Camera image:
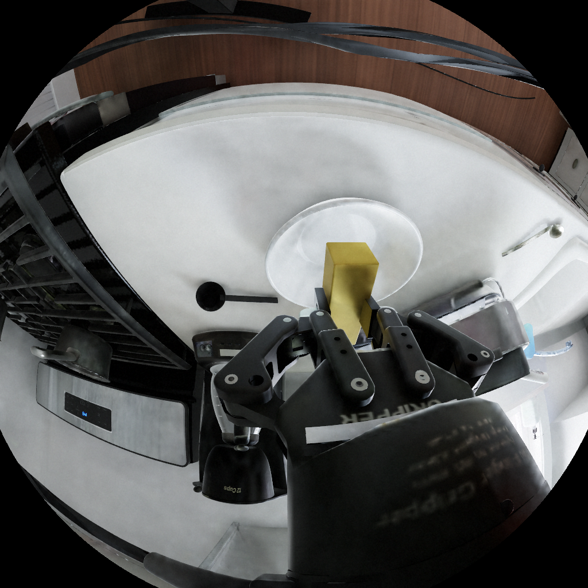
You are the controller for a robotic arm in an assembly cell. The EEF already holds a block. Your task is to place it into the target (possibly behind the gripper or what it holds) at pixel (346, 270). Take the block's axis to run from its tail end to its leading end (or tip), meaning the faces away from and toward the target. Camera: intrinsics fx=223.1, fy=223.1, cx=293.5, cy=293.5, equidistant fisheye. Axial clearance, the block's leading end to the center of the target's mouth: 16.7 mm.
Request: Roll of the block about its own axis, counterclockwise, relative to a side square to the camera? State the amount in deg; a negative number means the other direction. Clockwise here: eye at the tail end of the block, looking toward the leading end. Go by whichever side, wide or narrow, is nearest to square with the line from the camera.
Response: -18
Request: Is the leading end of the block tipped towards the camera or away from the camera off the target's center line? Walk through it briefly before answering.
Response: If it were straight, the block would be seen about 56° from end-on
It's seen about 42° from end-on
Its tail end leans 56 - 42 = 14° towards the camera, so its leading end points away from the camera
Answer: away
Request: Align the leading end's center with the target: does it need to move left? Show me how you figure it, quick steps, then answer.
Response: Leading end at [339, 288], target at [346, 270]
Gap along the axis ≈ 16.7 mm
Pushed straight in, it lands at [336, 271]
Its miss has a component of 9.6 px left
Scale that way ≈ 1.19 px/mm
Offset = 9.6 / 1.19 = 8.1 mm
Answer: no
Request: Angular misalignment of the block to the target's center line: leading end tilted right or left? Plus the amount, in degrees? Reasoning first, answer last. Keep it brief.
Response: Leading end at [339, 288]
20 mm back along its center line: [344, 306]
If it were straight, that would be at [343, 310]
The difference has a component of 1.9 px right
At about 1.35 px/mm, that's 1.9 / 1.35 = 1.4 mm
Its tail end leans asin(1.4 / 20) = 4° that way, so its leading end points left
Answer: 4° left
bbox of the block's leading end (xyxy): [318, 241, 366, 323]
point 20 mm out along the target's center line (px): [350, 290]
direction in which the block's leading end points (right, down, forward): [-0.02, -0.67, 0.74]
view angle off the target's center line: 51°
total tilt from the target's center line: 14°
